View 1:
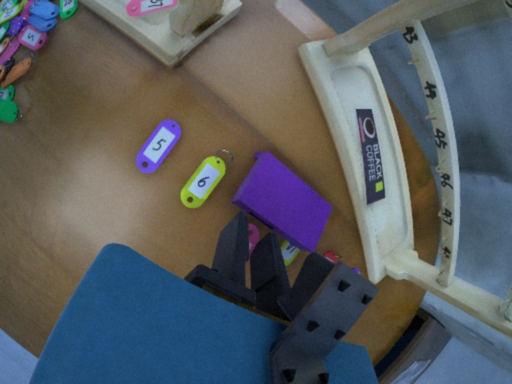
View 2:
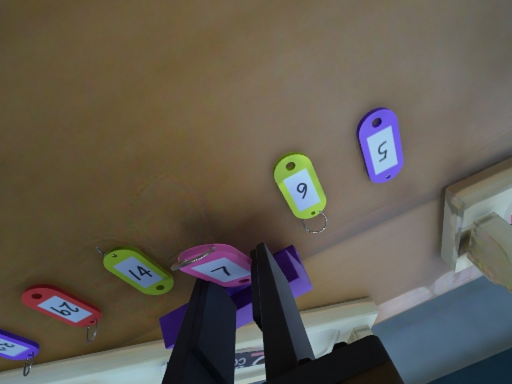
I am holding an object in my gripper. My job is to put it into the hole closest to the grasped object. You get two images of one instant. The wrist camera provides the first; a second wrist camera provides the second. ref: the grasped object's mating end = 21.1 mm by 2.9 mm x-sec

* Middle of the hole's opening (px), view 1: [261, 221]
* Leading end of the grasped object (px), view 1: [253, 224]
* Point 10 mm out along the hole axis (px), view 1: [255, 232]
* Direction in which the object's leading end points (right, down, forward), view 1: [0.48, -0.82, 0.31]
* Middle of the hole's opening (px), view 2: [243, 283]
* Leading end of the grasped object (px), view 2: [248, 280]
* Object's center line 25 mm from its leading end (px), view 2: [225, 268]
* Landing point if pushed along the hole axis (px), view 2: [253, 282]
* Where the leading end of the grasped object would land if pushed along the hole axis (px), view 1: [257, 217]
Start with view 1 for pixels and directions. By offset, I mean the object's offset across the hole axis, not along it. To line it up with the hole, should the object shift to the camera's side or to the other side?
the other side
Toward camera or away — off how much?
3.5 mm toward the camera.
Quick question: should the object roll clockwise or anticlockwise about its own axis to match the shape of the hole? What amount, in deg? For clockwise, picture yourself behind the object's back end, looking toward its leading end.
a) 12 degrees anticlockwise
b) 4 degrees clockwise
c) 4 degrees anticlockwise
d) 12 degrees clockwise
a
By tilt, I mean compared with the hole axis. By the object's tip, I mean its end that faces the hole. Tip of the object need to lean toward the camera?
No
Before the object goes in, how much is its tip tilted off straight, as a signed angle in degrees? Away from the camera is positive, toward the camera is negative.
-4°
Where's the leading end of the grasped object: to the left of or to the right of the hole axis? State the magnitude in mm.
4.0 mm left
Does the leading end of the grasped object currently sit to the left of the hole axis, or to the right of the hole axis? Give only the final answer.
Left
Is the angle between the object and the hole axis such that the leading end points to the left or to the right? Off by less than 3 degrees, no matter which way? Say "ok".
ok
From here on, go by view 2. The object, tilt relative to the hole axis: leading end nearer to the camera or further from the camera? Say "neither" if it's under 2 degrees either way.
Nearer
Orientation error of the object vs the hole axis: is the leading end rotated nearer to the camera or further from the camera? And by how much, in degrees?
3 degrees nearer
